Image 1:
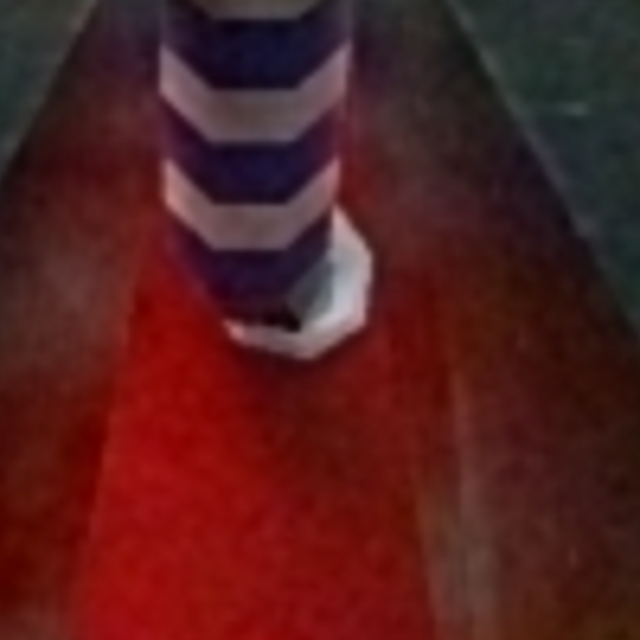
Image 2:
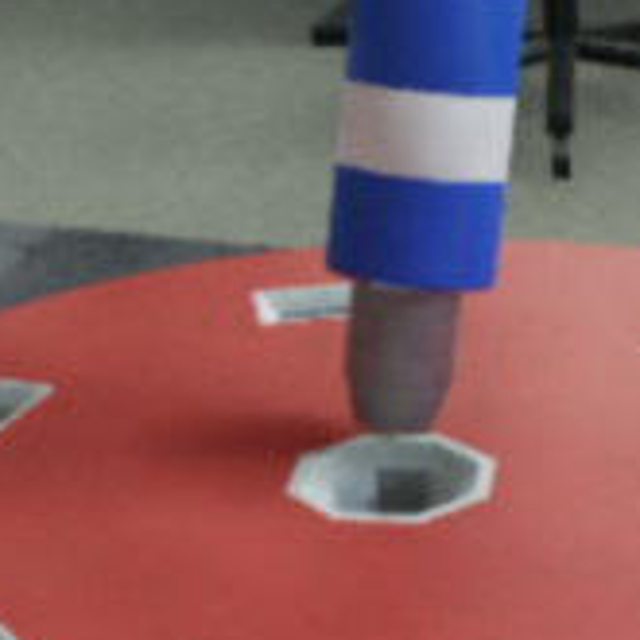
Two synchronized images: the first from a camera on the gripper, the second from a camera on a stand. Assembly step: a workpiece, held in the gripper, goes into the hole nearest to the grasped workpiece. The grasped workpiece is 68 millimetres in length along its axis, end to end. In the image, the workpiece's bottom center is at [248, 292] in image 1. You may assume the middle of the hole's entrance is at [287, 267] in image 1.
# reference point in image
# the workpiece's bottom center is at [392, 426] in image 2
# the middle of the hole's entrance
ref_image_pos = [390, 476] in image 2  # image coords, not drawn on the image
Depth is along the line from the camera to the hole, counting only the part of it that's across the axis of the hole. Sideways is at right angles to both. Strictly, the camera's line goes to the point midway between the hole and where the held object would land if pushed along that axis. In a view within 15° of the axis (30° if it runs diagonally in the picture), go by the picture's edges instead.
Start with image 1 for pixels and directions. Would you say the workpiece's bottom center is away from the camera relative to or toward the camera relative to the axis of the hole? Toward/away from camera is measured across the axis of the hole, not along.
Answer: toward
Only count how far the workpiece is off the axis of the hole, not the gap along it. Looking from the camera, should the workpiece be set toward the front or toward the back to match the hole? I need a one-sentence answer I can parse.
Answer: It should be set toward the back.
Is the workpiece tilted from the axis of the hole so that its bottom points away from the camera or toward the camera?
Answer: away
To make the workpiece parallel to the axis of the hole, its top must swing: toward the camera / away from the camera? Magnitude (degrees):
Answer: away, 7°
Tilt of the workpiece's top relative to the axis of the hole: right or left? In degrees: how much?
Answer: left, 13°
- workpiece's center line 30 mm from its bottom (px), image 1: [253, 85]
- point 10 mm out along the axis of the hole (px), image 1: [322, 207]
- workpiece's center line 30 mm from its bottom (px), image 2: [435, 17]
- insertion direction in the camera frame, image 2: [0.11, 0.97, 0.21]
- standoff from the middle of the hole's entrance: 1.7 mm
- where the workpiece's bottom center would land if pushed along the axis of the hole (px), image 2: [393, 447]
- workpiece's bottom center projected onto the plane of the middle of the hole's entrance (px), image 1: [242, 301]
